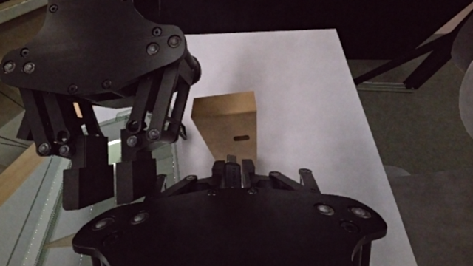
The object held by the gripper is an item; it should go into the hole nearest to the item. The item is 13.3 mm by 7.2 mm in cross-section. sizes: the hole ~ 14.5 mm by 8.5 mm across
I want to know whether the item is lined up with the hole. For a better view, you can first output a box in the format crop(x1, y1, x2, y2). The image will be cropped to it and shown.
crop(180, 110, 280, 210)
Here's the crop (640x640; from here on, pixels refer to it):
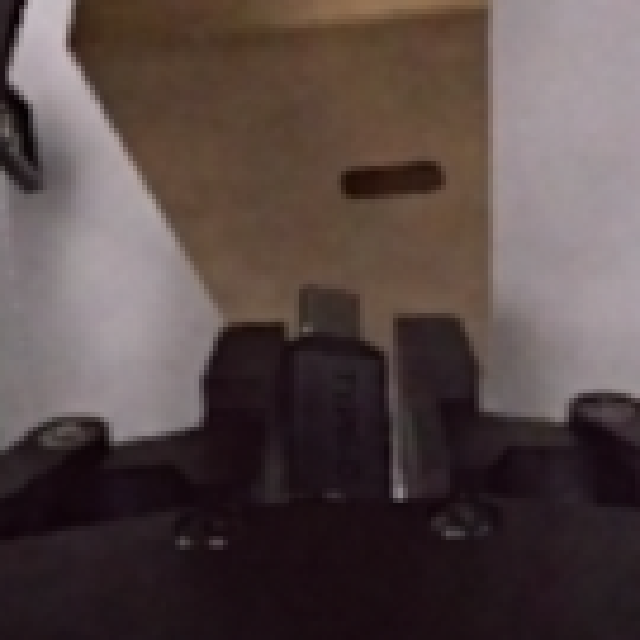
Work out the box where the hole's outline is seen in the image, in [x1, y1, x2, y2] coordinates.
[336, 159, 445, 201]
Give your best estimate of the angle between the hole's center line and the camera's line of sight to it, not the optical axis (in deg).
58 degrees
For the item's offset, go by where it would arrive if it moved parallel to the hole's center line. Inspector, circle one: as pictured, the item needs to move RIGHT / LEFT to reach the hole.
Right
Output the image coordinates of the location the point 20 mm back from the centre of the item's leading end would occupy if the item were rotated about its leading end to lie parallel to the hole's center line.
(334, 451)
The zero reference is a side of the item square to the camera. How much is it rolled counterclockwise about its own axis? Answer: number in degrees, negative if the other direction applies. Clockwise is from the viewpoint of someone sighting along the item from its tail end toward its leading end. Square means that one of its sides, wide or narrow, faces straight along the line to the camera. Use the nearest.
-24
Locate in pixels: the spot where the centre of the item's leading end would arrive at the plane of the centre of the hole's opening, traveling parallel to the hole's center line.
(326, 170)
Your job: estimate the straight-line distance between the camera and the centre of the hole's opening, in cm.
13.6 cm
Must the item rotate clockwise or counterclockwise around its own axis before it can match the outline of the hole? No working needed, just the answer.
counterclockwise
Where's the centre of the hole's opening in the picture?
(392, 181)
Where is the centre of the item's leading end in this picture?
(329, 292)
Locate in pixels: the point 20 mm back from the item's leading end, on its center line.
(334, 451)
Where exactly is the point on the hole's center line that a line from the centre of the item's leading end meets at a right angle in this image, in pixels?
(400, 300)
